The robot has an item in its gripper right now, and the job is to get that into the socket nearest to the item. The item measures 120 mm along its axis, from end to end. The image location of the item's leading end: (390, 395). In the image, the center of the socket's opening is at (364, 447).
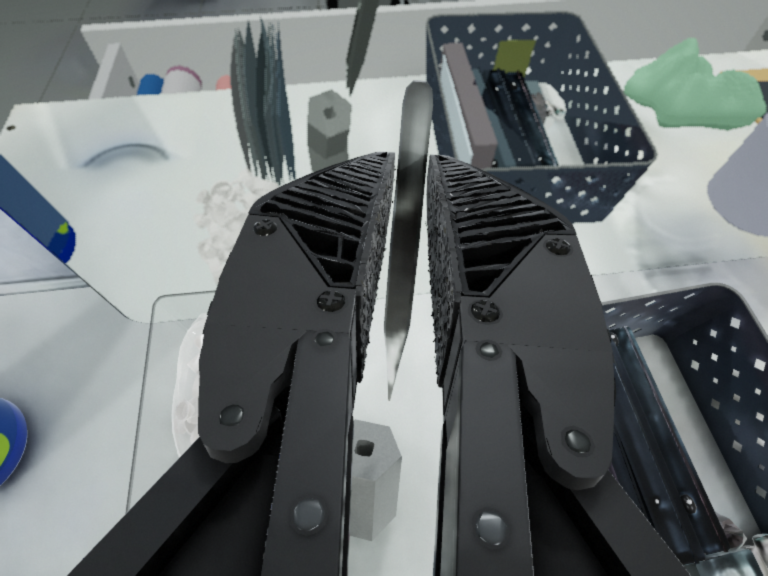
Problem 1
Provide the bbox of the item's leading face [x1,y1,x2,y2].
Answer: [387, 389, 393, 401]
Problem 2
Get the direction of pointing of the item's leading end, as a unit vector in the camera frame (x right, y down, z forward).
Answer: [-0.06, 0.85, 0.53]
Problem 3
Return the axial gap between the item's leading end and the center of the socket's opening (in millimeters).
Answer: 32
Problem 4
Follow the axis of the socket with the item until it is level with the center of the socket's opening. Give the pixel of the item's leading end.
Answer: (386, 445)
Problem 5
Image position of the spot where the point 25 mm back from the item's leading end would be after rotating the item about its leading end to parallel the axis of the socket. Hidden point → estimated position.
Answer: (393, 349)
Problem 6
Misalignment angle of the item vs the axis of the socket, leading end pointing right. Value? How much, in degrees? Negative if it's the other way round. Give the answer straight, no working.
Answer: -1
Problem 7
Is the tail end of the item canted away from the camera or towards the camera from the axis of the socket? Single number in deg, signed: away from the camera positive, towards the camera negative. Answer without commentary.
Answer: 1
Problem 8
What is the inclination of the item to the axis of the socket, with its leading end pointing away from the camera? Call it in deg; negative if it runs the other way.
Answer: -1
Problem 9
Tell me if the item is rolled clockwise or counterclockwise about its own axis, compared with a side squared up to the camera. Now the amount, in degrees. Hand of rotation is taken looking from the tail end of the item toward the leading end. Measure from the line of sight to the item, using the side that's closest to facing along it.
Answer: 7° clockwise
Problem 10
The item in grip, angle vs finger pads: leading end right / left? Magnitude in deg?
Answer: 1° left
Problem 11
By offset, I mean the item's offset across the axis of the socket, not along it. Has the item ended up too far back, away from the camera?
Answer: Yes
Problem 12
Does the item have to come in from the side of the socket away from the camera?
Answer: Yes
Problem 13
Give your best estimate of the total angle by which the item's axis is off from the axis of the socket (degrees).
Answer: 1
